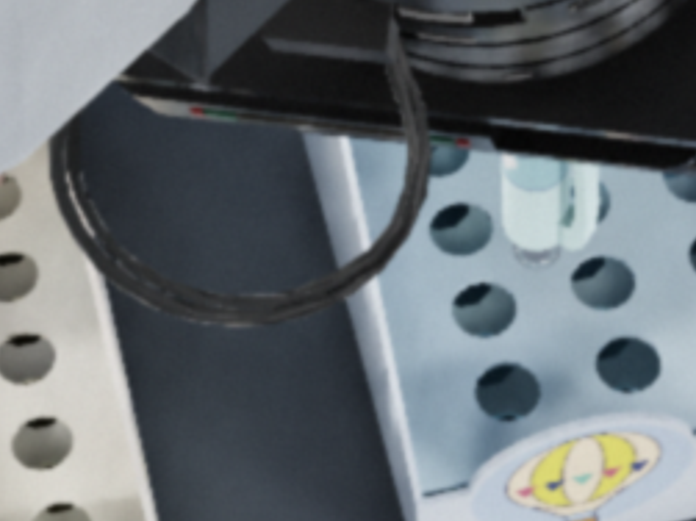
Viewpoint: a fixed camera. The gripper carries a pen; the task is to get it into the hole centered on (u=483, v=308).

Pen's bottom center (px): [537, 250]
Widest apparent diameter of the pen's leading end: 48 px
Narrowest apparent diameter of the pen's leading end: 43 px
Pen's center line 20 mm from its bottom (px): [536, 203]
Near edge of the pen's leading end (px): [538, 273]
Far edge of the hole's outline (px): [483, 279]
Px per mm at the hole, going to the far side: 4.9
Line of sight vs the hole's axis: 28°
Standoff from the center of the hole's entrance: 22 mm
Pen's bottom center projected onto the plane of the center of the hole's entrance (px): [538, 309]
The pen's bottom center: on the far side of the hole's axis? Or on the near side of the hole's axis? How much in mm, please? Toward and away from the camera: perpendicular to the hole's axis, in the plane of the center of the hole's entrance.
0 mm
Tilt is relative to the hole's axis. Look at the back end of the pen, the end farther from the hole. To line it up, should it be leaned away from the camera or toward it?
Away
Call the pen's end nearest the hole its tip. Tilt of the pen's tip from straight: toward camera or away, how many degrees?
Away, 5°
